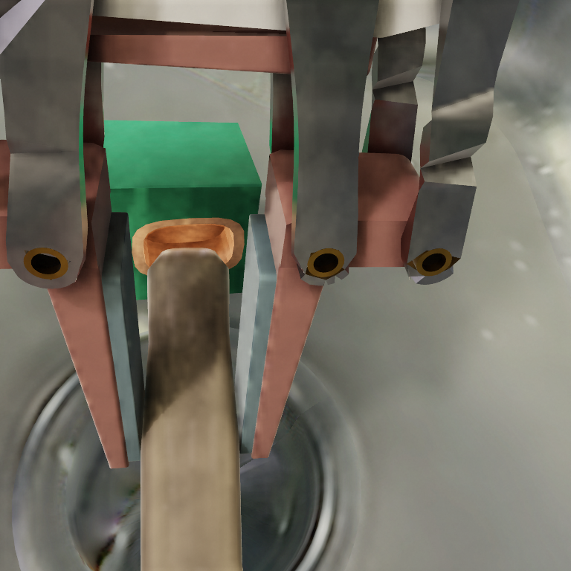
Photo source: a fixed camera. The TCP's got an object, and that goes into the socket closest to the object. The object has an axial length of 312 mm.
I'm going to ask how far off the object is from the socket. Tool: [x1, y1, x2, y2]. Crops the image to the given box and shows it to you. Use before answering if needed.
[60, 210, 390, 540]
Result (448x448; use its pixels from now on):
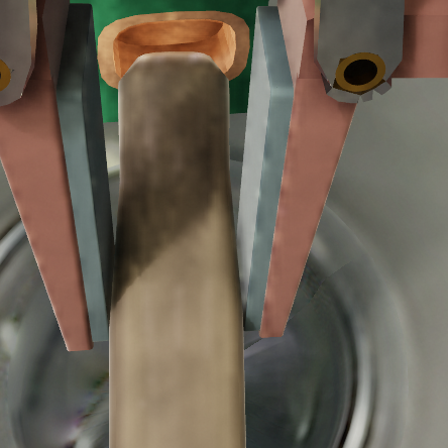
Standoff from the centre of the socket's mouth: 1.5 mm
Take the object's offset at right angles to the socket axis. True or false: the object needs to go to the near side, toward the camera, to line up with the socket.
True
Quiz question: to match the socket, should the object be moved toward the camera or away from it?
Toward it
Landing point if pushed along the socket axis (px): (173, 62)
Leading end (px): (174, 66)
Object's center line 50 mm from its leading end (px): (177, 249)
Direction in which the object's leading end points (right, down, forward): [-0.13, -0.72, 0.68]
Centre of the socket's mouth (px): (175, 52)
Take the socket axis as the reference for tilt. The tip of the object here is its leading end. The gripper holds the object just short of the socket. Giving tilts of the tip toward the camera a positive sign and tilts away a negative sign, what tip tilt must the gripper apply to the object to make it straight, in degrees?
-2°
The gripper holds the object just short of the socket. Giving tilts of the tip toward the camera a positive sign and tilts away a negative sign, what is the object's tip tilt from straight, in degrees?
+2°
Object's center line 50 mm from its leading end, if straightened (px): (208, 239)
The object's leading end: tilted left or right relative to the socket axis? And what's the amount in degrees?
Right, 7°
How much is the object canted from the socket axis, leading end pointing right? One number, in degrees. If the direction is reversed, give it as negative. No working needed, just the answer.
7
